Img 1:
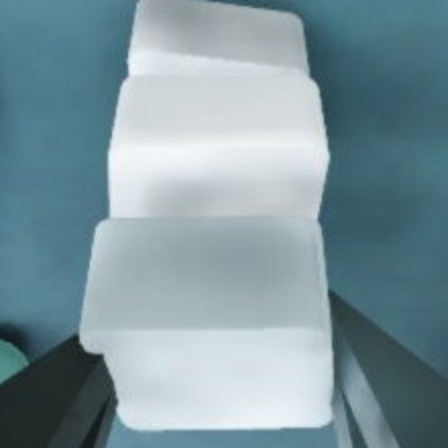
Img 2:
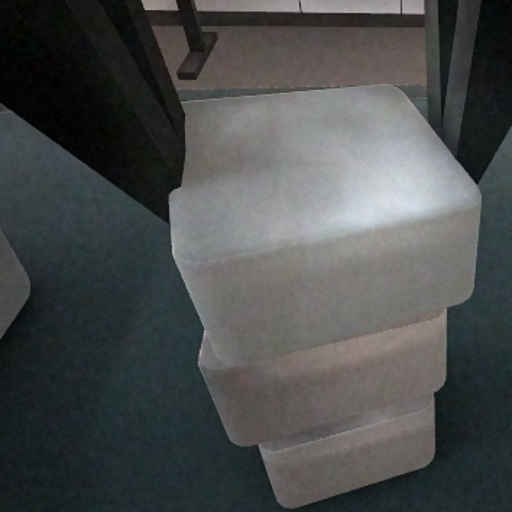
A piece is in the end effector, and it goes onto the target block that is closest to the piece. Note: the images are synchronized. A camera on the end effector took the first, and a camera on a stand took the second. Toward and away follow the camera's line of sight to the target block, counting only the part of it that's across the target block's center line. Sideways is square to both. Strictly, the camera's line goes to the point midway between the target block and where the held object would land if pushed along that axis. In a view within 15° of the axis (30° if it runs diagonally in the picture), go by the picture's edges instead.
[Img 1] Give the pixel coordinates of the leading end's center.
(219, 273)
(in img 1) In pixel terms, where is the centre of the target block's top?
(211, 223)
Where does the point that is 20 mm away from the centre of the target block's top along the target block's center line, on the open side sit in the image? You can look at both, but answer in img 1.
(209, 312)
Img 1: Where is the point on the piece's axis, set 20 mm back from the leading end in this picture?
(217, 376)
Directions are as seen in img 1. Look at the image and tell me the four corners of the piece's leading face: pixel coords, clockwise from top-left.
(91, 216), (325, 205), (324, 321), (135, 328)
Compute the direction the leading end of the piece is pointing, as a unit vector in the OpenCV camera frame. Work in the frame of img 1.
[0.01, -0.72, 0.69]
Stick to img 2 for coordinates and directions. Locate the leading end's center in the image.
(331, 251)
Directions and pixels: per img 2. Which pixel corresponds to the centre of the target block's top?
(324, 269)
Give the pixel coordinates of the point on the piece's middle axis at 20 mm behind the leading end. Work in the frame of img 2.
(316, 156)
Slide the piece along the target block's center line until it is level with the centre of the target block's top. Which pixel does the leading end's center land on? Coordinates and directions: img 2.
(337, 285)
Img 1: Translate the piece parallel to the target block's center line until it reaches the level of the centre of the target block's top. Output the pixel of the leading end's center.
(219, 241)
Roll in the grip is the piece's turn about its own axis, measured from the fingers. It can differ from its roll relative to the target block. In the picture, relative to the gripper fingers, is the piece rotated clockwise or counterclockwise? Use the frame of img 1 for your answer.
It's rotated counterclockwise.
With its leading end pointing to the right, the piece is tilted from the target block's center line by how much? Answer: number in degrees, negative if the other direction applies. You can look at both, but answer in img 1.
1
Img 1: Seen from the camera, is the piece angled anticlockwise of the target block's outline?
Yes
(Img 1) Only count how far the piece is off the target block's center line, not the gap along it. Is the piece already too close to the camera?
No
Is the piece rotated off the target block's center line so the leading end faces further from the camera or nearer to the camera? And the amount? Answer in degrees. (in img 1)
nearer, 6°
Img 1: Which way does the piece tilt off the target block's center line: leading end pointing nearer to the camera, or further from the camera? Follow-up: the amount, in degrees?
nearer, 6°
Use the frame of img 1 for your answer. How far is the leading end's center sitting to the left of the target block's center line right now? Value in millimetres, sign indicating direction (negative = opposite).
-2
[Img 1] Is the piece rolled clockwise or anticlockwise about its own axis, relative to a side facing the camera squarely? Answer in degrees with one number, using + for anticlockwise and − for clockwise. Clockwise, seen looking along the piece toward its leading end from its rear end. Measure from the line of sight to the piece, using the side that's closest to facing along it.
6
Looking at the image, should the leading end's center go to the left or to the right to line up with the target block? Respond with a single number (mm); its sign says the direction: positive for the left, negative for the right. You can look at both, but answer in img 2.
2
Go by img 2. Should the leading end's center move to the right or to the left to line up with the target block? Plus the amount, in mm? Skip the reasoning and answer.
left, 2 mm
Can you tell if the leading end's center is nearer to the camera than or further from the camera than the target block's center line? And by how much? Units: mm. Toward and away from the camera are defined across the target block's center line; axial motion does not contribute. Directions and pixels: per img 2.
nearer, 5 mm
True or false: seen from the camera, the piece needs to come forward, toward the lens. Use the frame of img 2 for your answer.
False
